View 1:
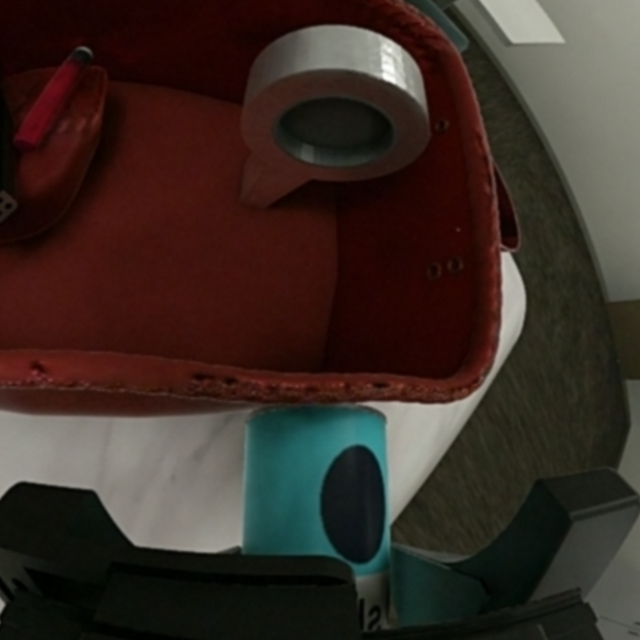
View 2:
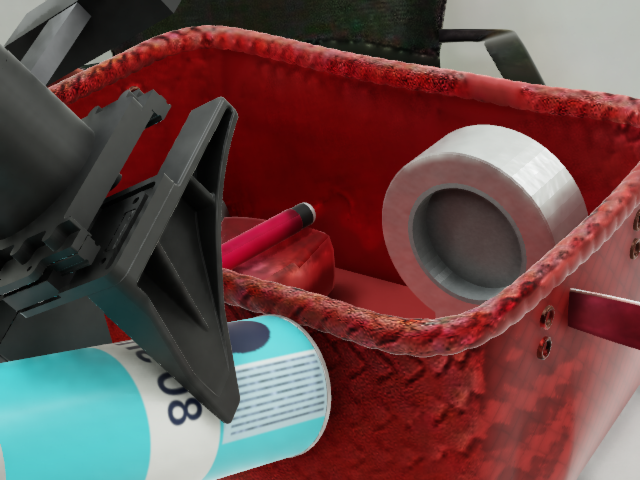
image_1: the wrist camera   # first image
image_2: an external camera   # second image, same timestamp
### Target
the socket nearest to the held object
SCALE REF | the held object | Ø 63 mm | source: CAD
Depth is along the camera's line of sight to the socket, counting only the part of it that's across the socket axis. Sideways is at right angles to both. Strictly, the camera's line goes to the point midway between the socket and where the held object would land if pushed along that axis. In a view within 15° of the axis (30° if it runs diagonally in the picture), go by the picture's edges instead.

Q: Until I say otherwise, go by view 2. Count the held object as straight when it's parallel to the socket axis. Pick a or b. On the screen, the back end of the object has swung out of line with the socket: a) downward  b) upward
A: b

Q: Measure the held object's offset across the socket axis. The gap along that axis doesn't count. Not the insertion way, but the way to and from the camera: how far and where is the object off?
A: 1 mm too far from the camera

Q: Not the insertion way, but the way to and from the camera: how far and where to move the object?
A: 1 mm closer to the camera
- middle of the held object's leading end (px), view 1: (316, 422)
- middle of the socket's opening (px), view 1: (334, 135)
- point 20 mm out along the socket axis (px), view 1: (334, 163)
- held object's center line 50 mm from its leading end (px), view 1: (315, 535)
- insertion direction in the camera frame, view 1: [0.05, -1.00, 0.00]
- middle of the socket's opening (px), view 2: (465, 245)
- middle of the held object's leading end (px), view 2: (277, 385)
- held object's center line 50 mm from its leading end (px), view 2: (192, 406)
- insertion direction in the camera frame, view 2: [0.58, -0.43, 0.70]
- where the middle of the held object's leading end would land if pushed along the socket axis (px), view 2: (454, 234)
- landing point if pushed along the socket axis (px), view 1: (328, 127)

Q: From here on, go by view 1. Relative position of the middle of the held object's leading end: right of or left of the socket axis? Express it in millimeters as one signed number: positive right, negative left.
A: -4
